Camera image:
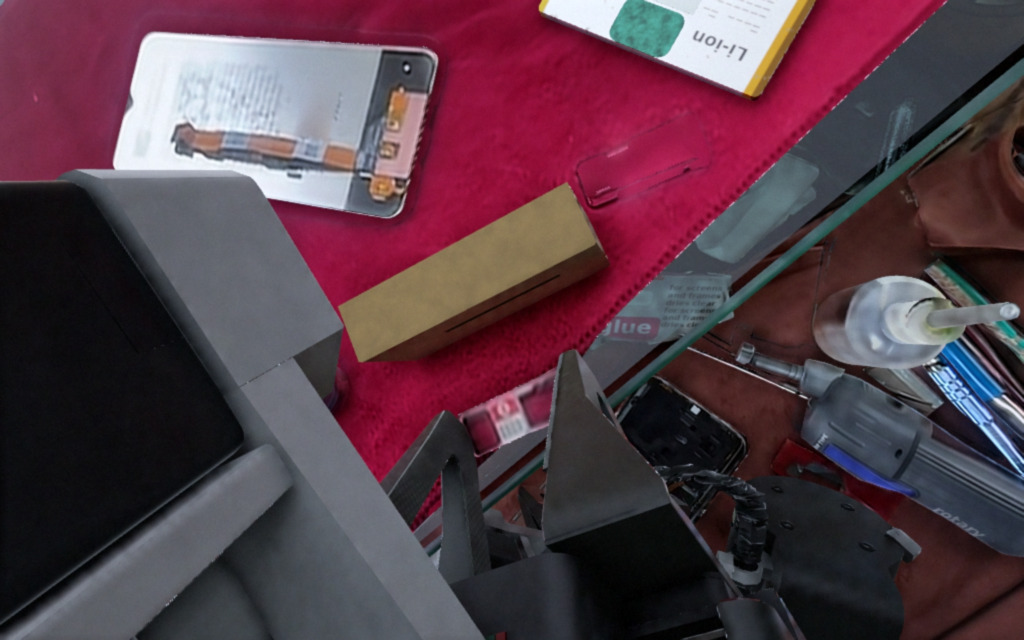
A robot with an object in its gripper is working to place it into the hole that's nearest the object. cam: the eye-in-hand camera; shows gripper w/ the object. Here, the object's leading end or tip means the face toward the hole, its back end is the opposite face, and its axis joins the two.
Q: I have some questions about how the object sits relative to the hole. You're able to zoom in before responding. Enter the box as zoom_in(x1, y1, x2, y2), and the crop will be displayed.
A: zoom_in(310, 210, 610, 510)
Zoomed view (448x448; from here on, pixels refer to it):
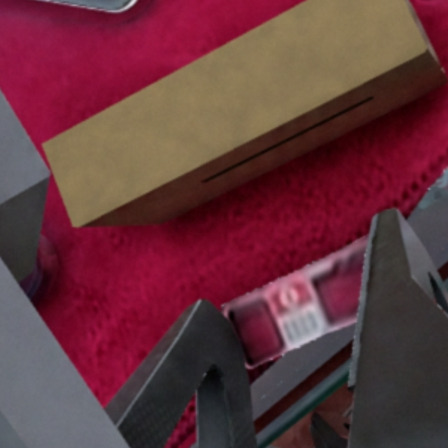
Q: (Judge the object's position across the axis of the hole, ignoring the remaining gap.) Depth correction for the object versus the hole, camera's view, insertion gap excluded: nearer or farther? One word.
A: farther
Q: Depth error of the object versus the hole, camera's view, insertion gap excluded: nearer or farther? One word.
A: nearer
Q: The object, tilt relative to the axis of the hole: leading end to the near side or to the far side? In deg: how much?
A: Near side, 1°
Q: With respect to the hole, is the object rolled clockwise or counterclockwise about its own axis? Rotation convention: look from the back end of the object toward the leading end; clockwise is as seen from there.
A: Counterclockwise
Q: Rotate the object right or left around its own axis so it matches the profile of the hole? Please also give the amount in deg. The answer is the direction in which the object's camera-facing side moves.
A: Right, 4°
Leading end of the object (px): (302, 264)
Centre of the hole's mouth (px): (285, 141)
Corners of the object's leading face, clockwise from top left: (218, 303), (389, 223), (391, 222), (222, 302)
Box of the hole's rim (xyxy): [199, 96, 374, 182]
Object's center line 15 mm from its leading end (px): (331, 330)
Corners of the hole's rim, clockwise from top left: (199, 182), (371, 96), (374, 98), (204, 182)
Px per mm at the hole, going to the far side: 0.9
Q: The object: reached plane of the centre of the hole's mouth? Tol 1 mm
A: No
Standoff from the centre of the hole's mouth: 27 mm
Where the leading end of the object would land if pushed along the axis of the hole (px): (252, 148)
